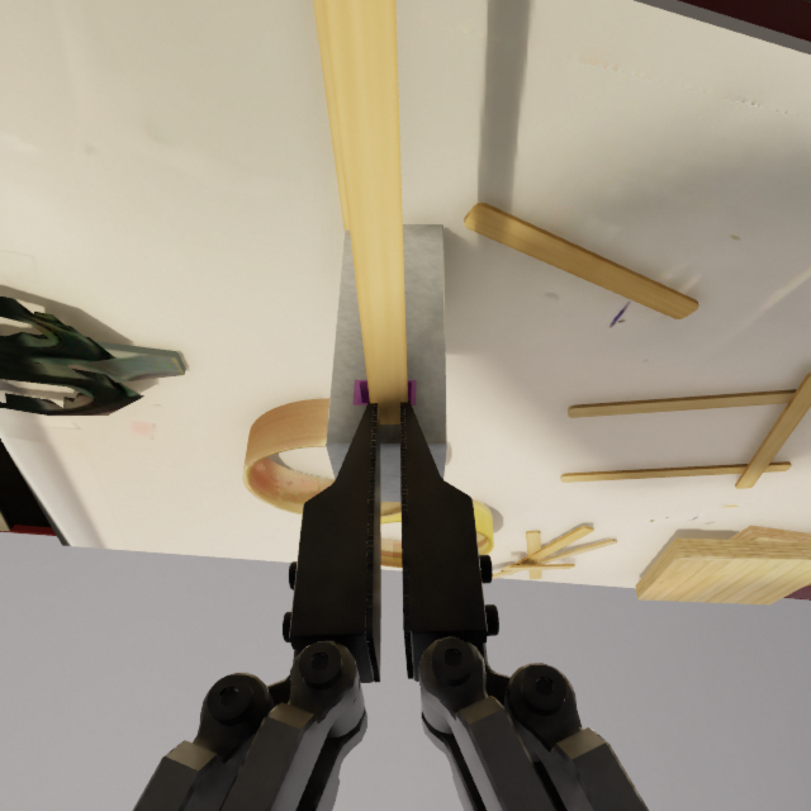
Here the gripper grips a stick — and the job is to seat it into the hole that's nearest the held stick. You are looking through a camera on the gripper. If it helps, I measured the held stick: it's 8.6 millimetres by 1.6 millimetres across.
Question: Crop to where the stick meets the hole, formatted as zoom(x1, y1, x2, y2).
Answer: zoom(300, 340, 490, 530)
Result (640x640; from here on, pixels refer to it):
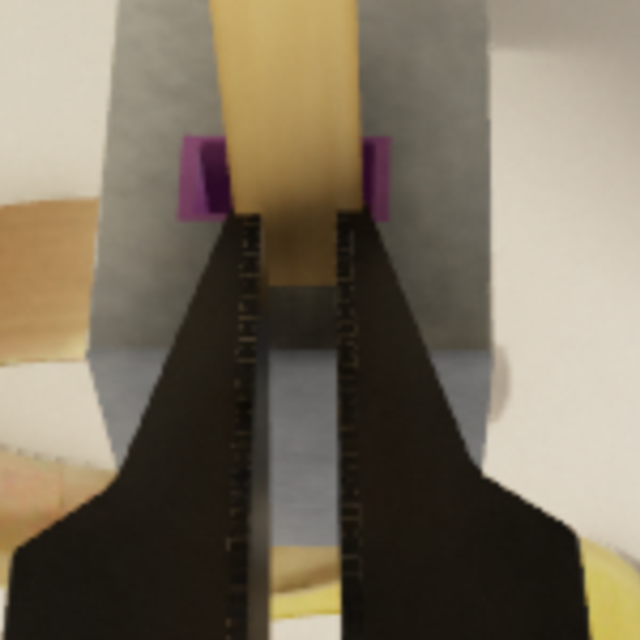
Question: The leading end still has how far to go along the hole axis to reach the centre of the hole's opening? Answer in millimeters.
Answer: 2.9 mm
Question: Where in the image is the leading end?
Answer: (303, 276)
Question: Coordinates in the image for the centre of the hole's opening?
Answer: (284, 177)
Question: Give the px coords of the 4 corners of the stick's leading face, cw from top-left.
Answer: (247, 267), (360, 264), (360, 284), (247, 287)
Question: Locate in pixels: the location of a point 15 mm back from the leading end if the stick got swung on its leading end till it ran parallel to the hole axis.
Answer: (296, 164)
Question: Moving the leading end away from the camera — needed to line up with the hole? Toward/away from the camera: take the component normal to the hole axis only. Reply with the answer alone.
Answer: Yes
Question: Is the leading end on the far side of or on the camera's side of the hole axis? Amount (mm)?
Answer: 10.0 mm to the camera's side
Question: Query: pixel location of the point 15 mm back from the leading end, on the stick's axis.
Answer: (294, 150)
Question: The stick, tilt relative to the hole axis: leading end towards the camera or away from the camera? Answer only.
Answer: Towards
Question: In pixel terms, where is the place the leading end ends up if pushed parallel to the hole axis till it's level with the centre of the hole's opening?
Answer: (305, 295)
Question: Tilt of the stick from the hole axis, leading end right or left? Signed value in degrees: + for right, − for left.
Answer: 0
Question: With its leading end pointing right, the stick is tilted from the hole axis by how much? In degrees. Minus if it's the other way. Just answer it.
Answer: 0
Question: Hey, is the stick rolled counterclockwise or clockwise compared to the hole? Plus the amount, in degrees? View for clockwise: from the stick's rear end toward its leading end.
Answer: 2° counterclockwise
